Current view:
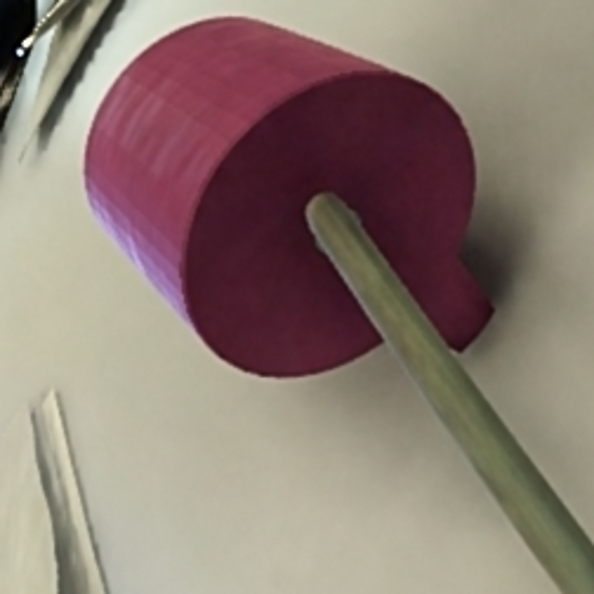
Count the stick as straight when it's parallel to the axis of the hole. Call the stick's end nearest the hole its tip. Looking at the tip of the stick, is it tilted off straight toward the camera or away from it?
Toward
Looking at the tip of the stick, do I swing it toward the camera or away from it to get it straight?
Away
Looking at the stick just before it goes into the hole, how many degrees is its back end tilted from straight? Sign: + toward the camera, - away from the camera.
-6°
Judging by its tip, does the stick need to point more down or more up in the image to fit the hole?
down
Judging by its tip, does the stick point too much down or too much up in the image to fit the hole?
up
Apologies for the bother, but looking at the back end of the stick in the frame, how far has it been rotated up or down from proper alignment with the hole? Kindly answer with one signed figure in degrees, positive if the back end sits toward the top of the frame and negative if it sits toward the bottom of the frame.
-12°
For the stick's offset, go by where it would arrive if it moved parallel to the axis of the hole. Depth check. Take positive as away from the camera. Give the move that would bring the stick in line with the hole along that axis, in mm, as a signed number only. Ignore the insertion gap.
+6.5
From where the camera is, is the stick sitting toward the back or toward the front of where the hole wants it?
front
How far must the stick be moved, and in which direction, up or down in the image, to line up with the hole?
1.4 mm down
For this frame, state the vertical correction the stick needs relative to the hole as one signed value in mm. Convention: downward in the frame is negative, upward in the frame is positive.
-1.4 mm
